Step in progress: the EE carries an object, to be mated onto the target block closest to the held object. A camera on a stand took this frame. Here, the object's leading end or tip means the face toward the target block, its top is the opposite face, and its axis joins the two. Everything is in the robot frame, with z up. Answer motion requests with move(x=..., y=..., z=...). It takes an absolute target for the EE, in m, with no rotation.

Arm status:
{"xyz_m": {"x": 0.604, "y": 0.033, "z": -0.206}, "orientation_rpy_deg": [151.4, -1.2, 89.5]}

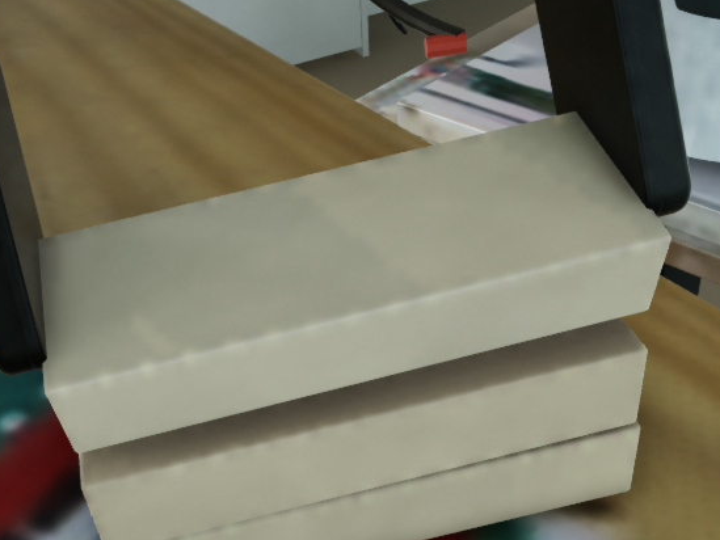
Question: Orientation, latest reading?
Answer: [151.4, -1.2, 89.5]
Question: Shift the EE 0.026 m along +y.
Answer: move(x=0.604, y=0.059, z=-0.206)
